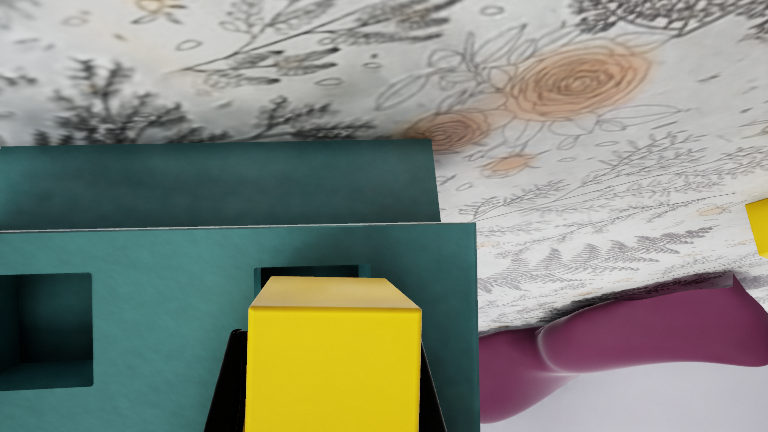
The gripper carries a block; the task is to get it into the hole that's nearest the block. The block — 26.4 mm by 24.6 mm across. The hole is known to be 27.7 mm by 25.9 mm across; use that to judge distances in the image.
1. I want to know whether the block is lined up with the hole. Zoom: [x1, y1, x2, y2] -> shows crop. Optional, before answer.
[190, 150, 450, 410]
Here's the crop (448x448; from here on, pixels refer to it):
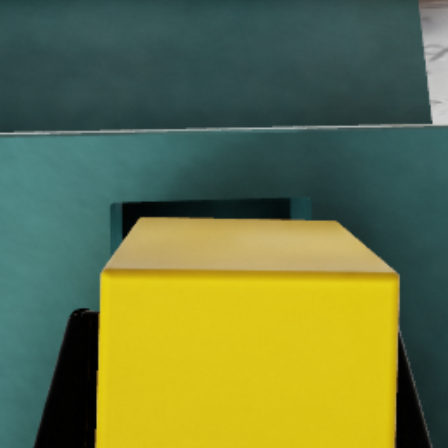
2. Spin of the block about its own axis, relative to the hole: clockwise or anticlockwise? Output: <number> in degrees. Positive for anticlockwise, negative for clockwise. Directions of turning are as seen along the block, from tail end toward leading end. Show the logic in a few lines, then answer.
Across its leading end, its midline runs from (135, 310) to (335, 312)
Matched to the hole, that would run from (135, 314) to (335, 307)
So it's rolled about 3° clockwise
So: -3
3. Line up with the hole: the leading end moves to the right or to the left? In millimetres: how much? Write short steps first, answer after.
Leading end at (236, 311), hole at (213, 293)
Gap along the axis ≈ 6.4 mm
Pushed straight in, it lands at (234, 303)
Its miss has a component of 20.9 px to the right
Scale that way ≈ 7.27 px/mm
Offset = 20.9 / 7.27 = 2.9 mm
So: left, 2.9 mm
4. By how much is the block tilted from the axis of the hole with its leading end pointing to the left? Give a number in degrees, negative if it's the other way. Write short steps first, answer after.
Leading end at (236, 311)
50 mm back along its center line: (249, 411)
If it were straight, that would be at (265, 407)
The difference has a component of 16.4 px to the left
At about 11.41 px/mm, that's 16.4 / 11.41 = 1.4 mm
Its tail end leans asin(1.4 / 50) = 2° that way, so its leading end points to the right
So: -2
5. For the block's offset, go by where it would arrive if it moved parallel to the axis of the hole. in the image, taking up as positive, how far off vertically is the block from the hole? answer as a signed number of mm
-1.4 mm
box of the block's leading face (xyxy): [132, 216, 338, 404]
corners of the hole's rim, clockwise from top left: (109, 202), (311, 196), (314, 382), (113, 392)
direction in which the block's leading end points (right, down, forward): [-0.11, 0.00, 0.99]
